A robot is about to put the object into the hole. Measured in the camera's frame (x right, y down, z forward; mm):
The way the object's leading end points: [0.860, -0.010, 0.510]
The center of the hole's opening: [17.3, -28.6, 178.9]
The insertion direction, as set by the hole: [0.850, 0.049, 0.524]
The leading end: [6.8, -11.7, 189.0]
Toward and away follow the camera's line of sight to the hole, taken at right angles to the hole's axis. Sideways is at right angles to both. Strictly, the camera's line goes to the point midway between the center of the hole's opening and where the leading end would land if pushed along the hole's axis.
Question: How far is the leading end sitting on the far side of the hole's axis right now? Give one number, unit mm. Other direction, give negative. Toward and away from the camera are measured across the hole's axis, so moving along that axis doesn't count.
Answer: 11.1
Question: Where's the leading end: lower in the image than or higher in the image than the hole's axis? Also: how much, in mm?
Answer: 19.2 mm lower
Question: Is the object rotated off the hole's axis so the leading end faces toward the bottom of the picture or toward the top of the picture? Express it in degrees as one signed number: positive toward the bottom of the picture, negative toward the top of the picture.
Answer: -3
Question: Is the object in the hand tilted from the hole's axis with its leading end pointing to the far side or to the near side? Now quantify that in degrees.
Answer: 0 degrees
